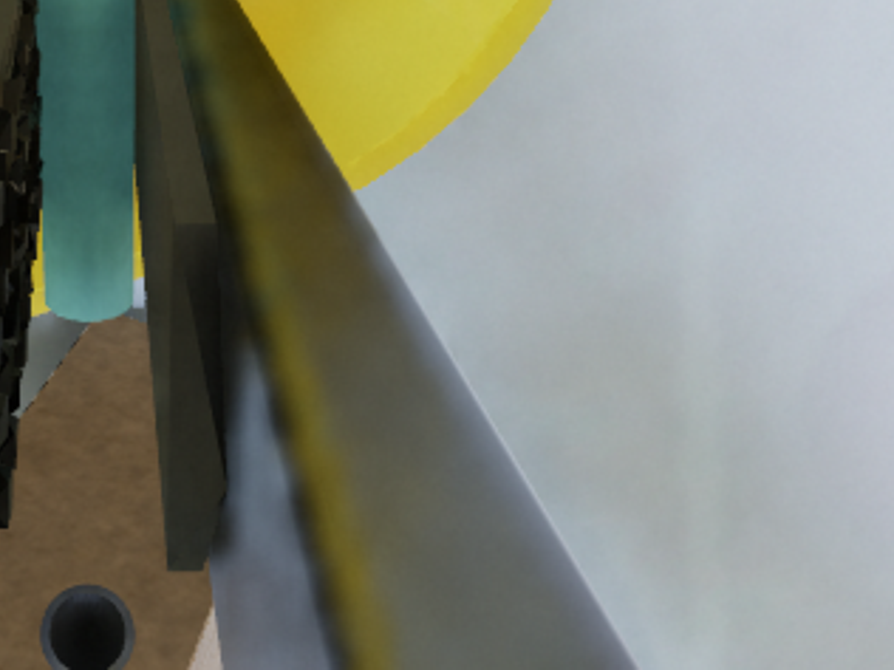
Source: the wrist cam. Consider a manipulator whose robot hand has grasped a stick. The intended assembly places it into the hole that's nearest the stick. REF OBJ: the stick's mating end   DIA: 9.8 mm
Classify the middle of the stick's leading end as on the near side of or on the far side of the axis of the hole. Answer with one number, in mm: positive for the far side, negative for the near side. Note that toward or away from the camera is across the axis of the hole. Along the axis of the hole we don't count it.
-8.7

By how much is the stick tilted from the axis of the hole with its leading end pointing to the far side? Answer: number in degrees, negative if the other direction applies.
-15
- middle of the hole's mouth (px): (87, 631)
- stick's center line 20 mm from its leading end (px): (86, 110)
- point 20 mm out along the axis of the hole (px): (86, 530)
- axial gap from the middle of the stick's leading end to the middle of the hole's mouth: 65.1 mm
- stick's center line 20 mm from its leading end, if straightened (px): (87, 131)
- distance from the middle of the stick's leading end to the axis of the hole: 8.8 mm
